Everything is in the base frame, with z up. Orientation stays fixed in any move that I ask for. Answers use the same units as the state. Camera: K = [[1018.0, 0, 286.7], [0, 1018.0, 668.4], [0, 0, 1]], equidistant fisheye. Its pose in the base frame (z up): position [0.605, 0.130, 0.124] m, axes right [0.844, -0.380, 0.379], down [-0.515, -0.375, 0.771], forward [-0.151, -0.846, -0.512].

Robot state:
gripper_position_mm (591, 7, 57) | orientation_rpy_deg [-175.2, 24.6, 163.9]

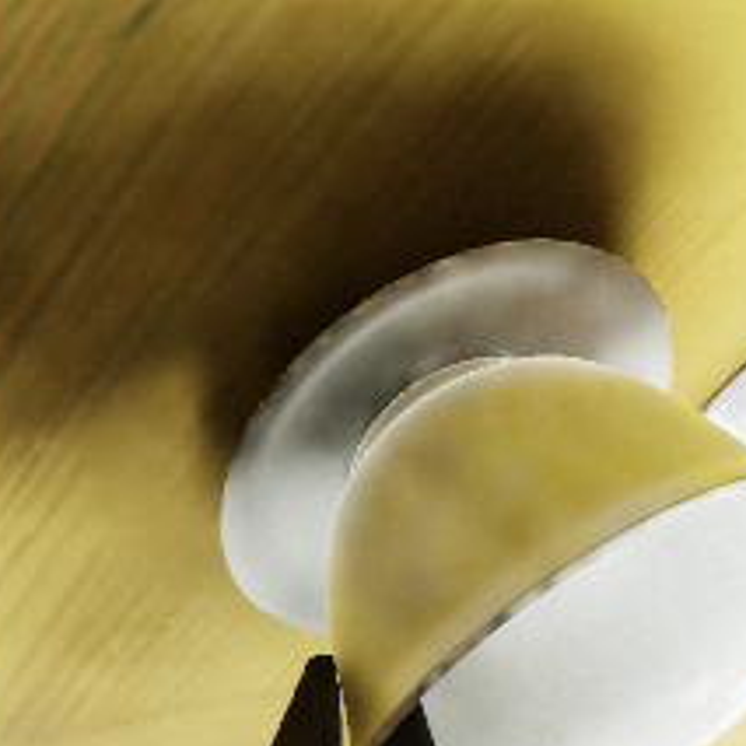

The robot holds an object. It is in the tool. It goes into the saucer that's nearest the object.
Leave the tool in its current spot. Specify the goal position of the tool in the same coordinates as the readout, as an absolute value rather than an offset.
(591, 7, 57)
